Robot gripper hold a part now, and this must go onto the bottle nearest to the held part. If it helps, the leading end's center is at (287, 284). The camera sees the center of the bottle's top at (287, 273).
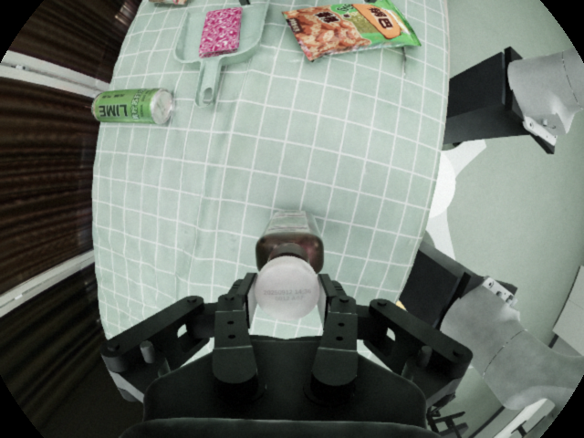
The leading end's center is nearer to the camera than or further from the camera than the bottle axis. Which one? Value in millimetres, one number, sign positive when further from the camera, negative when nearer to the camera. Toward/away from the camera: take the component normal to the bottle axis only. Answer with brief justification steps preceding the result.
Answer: Leading end at (287, 284), bottle at (287, 273)
Gap along the axis ≈ 17.4 mm
Pushed straight on, it lands at (288, 274)
Its miss has a component of 0.4 px further from the camera
Scale that way ≈ 1.19 px/mm
Offset = 0.4 / 1.19 = 0.3 mm
Answer: 0.3

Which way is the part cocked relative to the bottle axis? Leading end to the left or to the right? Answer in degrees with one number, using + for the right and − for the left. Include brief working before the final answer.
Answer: Leading end at (287, 284)
10 mm back along its center line: (287, 290)
If it were straight, that would be at (286, 292)
The difference has a component of 0.4 px to the right
At about 1.56 px/mm, that's 0.4 / 1.56 = 0.3 mm
Its rear end leans asin(0.3 / 10) = 2° that way, so its leading end points to the left
Answer: -2
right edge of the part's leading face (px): (317, 287)
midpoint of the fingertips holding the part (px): (287, 289)
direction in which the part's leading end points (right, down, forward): [-0.01, -0.11, 0.99]
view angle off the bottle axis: 26 deg
